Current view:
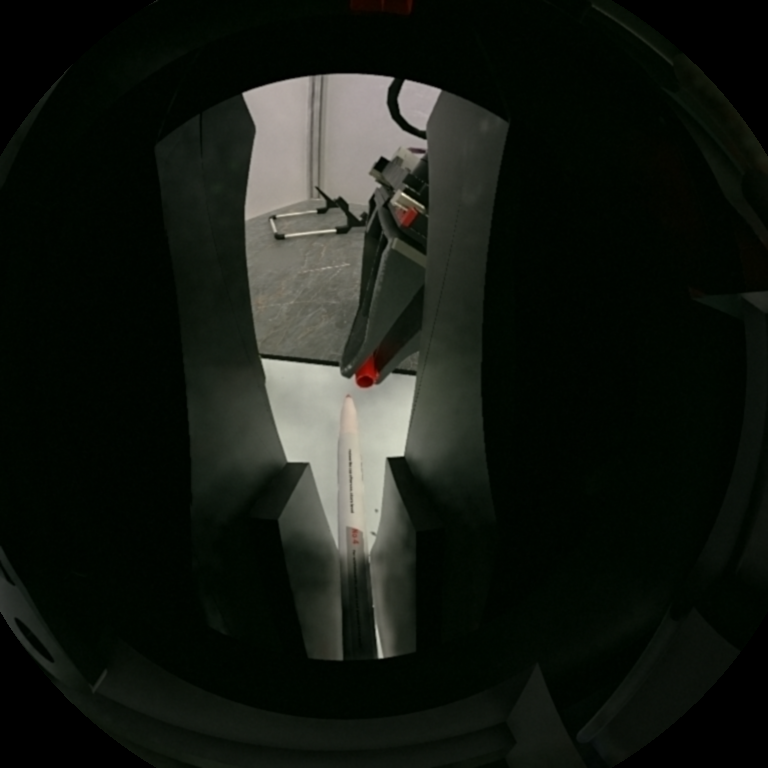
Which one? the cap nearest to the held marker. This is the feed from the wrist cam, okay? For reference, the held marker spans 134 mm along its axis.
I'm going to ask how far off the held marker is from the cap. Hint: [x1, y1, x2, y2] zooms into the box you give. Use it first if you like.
[290, 350, 390, 450]
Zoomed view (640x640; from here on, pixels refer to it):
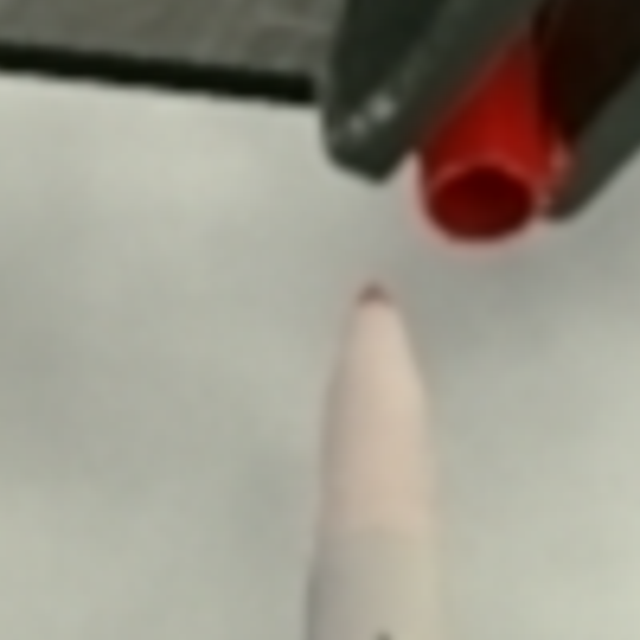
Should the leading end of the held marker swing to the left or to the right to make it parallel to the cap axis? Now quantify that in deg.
0°
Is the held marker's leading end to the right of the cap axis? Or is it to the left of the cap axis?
Left
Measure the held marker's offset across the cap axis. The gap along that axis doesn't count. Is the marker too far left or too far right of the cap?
left
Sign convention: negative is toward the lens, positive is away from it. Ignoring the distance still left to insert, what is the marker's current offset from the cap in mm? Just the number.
2.0
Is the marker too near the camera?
No
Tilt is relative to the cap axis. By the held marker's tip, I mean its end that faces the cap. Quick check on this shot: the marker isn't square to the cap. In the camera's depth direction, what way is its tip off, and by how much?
Away from the camera, 11°
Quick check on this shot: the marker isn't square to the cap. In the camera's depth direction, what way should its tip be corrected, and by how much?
Toward the camera, 11°
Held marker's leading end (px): (373, 290)
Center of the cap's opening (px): (482, 203)
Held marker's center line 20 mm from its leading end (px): (376, 455)
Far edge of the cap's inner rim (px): (482, 239)
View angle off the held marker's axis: 37°
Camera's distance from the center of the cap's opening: 16.4 cm
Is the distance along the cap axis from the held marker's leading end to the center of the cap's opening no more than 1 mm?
No
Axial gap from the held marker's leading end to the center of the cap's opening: 7.3 mm
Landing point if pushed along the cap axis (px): (372, 224)
